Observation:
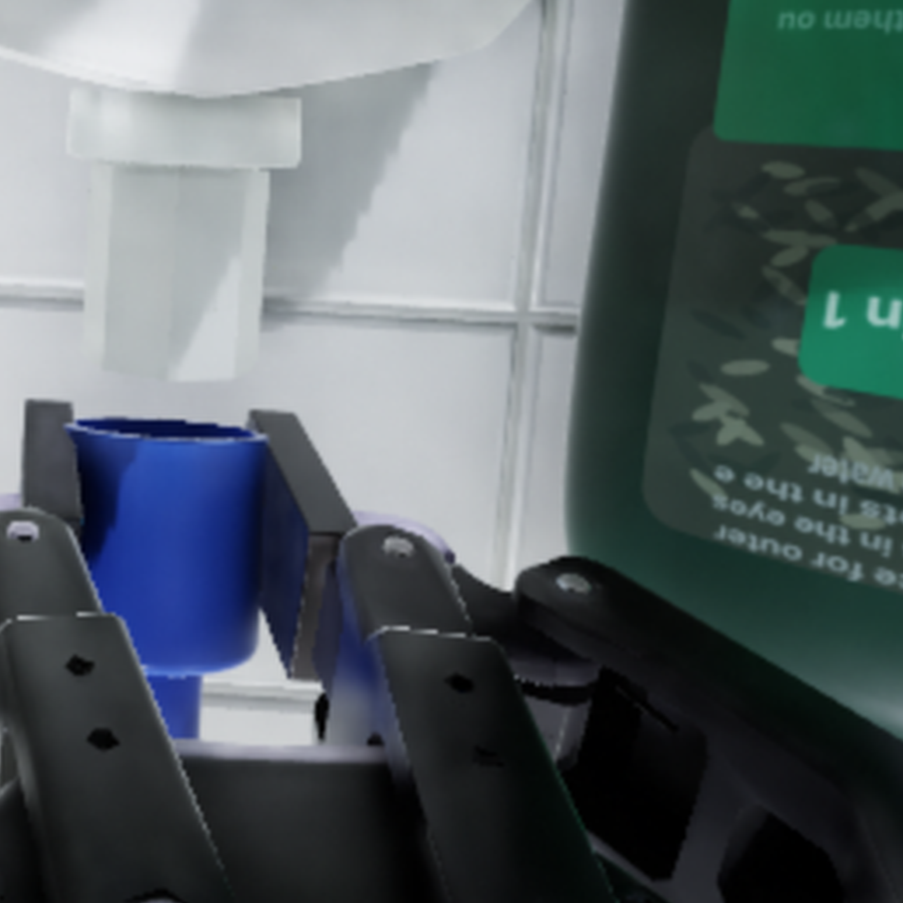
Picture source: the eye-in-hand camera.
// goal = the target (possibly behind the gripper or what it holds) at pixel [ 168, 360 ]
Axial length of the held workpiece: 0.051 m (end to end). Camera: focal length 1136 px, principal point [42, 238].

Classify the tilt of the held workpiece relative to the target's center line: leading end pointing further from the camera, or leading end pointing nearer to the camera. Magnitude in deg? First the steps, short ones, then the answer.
Leading end at [164, 427]
30 mm back along its center line: [155, 637]
If it were straight, that would be at [152, 623]
The difference has a component of 16.8 px nearer to the camera
At about 3.12 px/mm, that's 16.8 / 3.12 = 5.4 mm
Its tail end leans asin(5.4 / 30) = 10° that way, so its leading end points further from the camera
Answer: further, 10°
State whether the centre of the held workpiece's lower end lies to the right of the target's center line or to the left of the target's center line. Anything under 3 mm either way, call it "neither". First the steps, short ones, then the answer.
Leading end at [164, 427], target at [168, 360]
Gap along the axis ≈ 10.1 mm
Pushed straight on, it lands at [168, 360]
Its miss has a component of 0.1 px to the left
Scale that way ≈ 6.97 px/mm
Offset = 0.1 / 6.97 = 0.0 mm
Answer: neither
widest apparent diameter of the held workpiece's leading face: 207 px
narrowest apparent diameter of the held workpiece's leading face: 22 px
